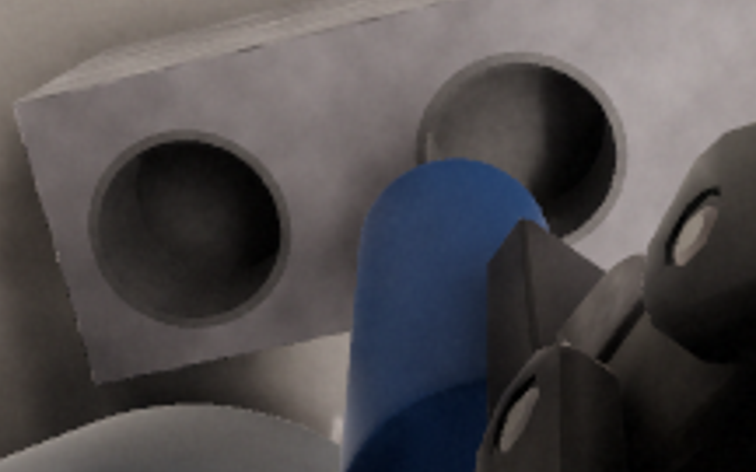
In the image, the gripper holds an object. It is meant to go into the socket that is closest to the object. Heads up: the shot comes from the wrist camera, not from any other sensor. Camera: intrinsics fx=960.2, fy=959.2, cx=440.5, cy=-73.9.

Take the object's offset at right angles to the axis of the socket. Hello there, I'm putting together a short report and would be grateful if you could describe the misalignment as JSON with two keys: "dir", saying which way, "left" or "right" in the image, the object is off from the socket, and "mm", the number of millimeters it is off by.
{"dir": "left", "mm": 10.5}
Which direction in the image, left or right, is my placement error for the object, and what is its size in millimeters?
Left, 10.5 mm
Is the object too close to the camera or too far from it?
Too far
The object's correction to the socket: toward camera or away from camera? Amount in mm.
Toward camera, 10.8 mm.
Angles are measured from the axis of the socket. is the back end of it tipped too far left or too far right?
right
